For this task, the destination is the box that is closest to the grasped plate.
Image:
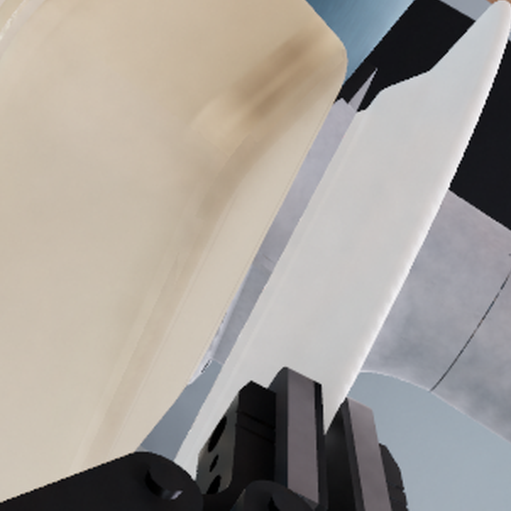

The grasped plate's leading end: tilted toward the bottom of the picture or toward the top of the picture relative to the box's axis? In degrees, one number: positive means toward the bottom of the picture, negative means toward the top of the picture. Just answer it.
5
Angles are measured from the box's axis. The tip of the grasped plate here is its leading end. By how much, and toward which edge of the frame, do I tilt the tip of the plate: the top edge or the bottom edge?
5° toward the top edge
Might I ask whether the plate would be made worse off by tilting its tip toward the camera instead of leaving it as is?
Yes
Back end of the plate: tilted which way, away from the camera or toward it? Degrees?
Away from the camera, 5°
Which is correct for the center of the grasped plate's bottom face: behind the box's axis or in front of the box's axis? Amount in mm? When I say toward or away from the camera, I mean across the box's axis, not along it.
Hard to tell from this view: somewhere between 12 mm in front and 3 mm behind. I'd look again from closer, or from another side.
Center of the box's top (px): (208, 303)
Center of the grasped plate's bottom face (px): (244, 325)
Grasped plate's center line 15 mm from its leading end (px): (295, 352)
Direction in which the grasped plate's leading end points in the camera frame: [-0.88, -0.46, 0.04]
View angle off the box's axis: 83 degrees
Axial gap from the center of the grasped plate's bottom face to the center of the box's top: 11 mm
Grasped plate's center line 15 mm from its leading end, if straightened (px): (292, 357)
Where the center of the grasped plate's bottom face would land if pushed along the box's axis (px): (209, 303)
